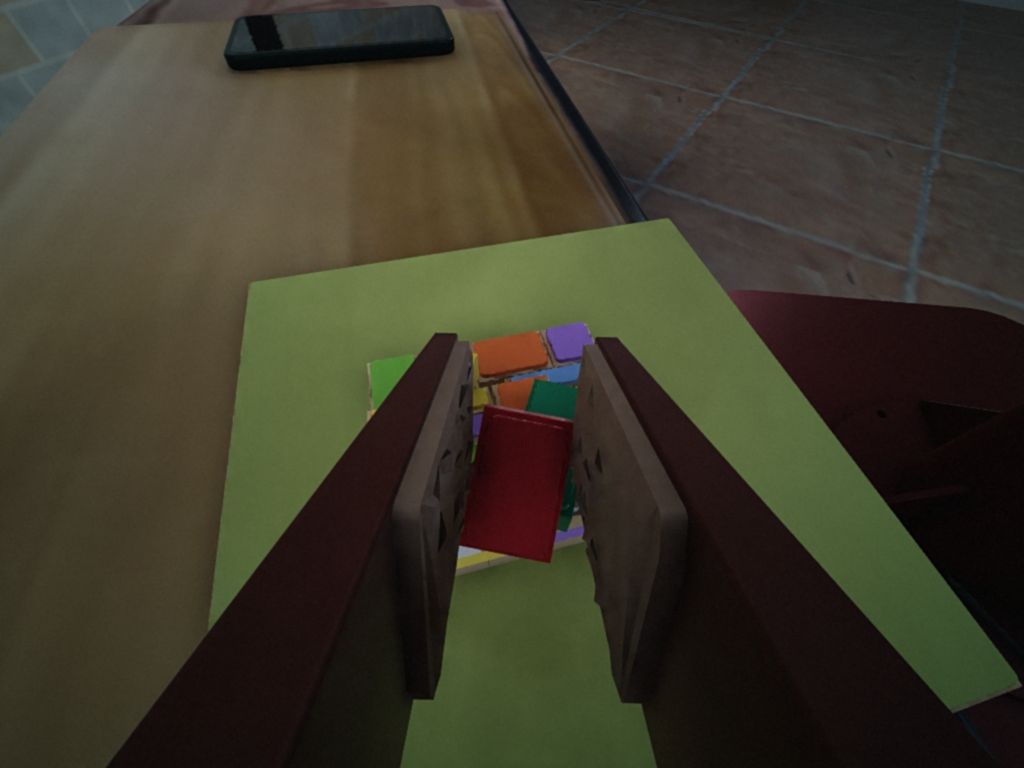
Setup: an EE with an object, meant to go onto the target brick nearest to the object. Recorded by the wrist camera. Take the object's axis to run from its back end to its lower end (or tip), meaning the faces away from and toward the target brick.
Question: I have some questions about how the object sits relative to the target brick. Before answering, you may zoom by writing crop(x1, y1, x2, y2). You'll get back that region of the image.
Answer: crop(320, 278, 810, 768)
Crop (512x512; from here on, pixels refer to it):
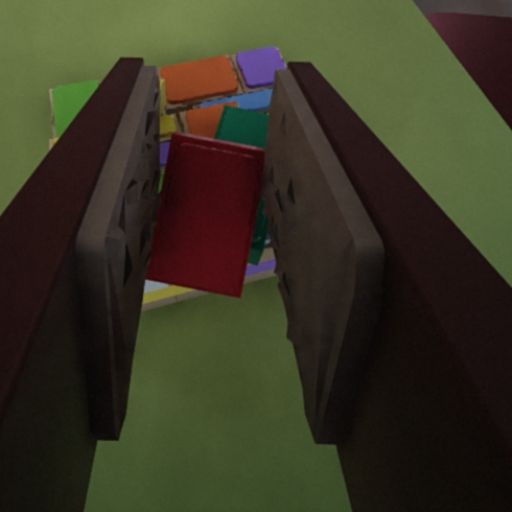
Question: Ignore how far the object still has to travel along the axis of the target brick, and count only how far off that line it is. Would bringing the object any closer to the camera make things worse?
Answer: Yes
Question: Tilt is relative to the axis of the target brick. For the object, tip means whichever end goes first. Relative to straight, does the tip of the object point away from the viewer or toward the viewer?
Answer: away
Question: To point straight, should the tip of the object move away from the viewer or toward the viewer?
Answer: toward
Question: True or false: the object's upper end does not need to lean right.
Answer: true
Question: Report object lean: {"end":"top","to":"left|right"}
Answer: {"end":"top","to":"right"}
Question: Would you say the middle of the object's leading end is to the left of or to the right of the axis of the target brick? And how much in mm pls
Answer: 6.2 mm left
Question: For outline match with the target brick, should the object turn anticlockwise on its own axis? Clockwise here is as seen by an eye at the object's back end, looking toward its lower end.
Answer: no
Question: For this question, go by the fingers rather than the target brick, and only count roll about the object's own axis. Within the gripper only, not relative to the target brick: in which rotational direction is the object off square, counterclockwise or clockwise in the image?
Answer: Clockwise
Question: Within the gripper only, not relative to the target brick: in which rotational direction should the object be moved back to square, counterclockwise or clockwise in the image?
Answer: Counterclockwise
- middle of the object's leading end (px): [205, 204]
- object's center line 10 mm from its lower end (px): [206, 216]
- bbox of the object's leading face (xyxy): [150, 131, 261, 277]
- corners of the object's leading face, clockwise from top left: [175, 131], [261, 147], [236, 277], [150, 260]
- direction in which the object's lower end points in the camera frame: [0.00, 0.01, 1.00]
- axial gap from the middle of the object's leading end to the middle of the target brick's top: 8.5 mm
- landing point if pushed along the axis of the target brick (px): [204, 221]
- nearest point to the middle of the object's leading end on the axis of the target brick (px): [246, 146]
